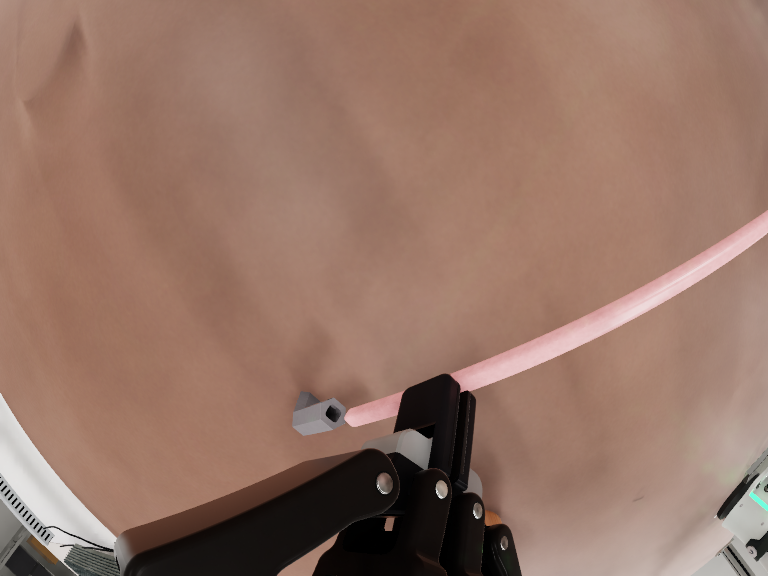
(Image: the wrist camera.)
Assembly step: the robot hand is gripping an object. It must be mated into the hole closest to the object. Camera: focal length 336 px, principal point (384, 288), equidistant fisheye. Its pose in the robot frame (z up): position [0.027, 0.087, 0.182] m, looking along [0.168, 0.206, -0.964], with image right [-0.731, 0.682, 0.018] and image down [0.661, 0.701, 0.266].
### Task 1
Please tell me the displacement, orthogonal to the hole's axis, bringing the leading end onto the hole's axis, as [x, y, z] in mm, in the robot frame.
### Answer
[-3.2, -0.6, -5.6]
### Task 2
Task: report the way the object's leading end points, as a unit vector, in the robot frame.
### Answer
[0.90, -0.05, -0.43]
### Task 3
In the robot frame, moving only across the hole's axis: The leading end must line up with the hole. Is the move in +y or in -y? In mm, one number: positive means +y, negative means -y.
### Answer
-0.6
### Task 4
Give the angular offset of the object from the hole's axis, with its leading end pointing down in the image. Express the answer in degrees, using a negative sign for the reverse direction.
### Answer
1
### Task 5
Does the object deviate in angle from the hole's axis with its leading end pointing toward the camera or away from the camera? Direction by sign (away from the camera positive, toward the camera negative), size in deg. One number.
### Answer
-6
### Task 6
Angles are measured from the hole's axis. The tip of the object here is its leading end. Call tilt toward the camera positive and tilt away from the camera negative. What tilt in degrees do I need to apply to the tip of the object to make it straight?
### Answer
-6°
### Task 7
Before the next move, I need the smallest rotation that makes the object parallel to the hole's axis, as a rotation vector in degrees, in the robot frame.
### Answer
[2, 5, 3]
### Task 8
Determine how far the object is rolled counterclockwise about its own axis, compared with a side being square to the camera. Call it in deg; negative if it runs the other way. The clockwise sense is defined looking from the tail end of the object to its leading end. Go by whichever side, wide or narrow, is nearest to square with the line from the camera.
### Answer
36
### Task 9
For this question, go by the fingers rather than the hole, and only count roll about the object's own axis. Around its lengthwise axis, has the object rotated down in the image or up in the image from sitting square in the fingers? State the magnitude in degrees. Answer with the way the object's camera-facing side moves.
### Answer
8 degrees up
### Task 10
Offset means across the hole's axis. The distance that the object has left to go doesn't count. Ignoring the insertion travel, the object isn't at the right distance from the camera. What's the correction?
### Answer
Move it farther from the camera.
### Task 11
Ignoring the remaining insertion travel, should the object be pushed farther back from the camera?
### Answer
Yes.
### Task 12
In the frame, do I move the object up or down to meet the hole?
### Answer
up
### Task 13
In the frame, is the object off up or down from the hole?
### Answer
down
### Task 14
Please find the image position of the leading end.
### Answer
(349, 418)
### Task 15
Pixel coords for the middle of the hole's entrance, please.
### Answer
(333, 413)
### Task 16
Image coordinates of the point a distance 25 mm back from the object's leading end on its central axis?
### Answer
(387, 407)
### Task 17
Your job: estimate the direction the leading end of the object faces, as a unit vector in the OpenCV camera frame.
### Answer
[-0.70, 0.45, 0.55]
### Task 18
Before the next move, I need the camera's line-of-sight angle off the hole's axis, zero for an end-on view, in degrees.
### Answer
34
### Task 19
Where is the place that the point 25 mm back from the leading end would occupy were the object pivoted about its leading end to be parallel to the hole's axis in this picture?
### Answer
(383, 409)
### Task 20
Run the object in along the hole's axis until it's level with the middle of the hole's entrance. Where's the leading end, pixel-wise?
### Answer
(328, 423)
